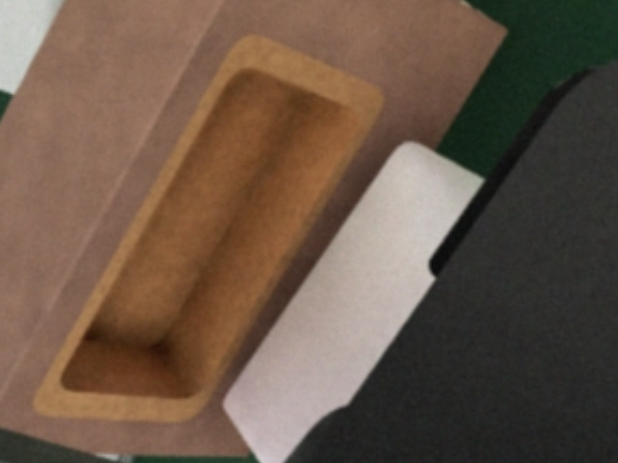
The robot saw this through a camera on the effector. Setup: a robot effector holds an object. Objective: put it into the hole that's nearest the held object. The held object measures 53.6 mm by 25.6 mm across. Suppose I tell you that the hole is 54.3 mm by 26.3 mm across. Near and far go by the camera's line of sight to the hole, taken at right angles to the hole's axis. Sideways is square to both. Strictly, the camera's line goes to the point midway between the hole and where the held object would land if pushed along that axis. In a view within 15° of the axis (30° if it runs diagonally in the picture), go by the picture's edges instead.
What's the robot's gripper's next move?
Swing the object's tail end 2.8° right and 4.6° to the far side, pivoting on its leading end. Twist it 3.7° counterclockwise, as seen from its tail end. Move the object 11.1 mm left and 26.2 mm to the near side. Then slide it straight in.
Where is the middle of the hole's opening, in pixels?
(215, 247)
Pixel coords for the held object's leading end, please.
(362, 294)
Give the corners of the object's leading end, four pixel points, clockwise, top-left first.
(403, 135), (499, 187), (326, 431), (214, 409)
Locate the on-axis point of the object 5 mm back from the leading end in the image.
(377, 311)
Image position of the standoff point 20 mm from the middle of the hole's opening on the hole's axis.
(287, 325)
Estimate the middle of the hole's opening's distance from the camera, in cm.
16.2 cm
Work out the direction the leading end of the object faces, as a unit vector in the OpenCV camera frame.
[-0.57, -0.51, 0.65]
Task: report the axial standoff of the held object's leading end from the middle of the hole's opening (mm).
5.2
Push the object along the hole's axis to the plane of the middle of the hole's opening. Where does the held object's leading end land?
(344, 277)
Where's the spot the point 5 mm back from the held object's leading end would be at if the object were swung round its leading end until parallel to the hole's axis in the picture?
(379, 311)
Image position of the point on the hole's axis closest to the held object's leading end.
(233, 266)
